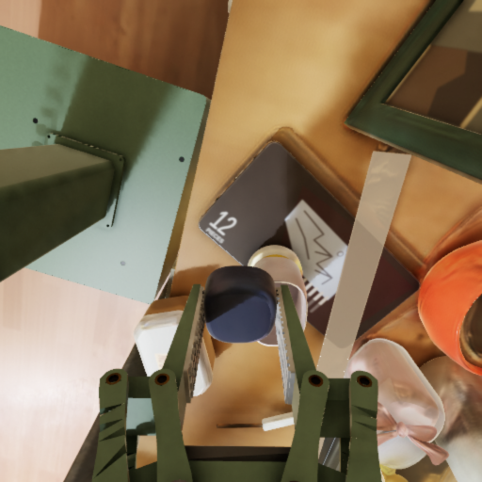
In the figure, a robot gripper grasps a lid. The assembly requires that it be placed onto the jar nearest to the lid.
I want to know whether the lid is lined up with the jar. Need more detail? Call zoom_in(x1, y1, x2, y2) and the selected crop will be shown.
zoom_in(160, 160, 380, 380)
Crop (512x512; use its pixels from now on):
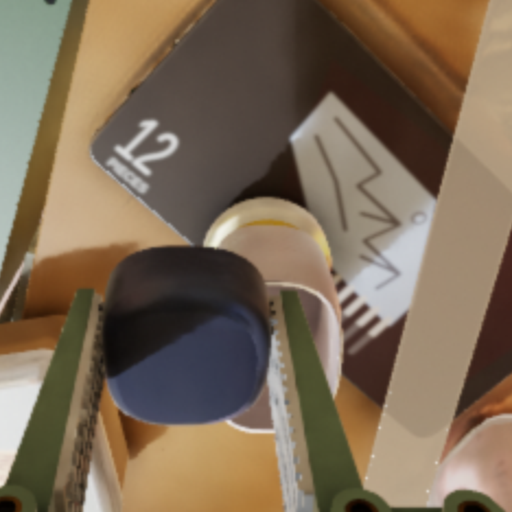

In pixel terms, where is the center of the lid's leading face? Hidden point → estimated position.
(187, 318)

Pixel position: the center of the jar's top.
(276, 359)

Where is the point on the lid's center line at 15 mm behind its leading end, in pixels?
(187, 363)

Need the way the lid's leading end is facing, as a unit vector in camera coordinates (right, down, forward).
[-0.01, -0.68, 0.73]

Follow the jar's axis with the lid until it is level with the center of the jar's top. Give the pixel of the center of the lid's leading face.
(189, 289)

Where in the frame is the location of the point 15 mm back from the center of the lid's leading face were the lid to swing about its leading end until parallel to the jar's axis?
(185, 346)

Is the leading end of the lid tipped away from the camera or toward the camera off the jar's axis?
toward

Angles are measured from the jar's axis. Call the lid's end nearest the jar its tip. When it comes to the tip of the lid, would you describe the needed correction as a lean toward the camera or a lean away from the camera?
Away

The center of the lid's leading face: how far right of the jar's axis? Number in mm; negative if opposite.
-25.7

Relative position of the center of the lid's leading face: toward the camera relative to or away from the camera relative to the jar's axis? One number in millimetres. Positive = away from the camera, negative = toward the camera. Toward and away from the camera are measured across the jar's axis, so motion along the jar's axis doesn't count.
-25.2

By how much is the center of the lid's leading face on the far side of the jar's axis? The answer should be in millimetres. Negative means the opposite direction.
-25.2
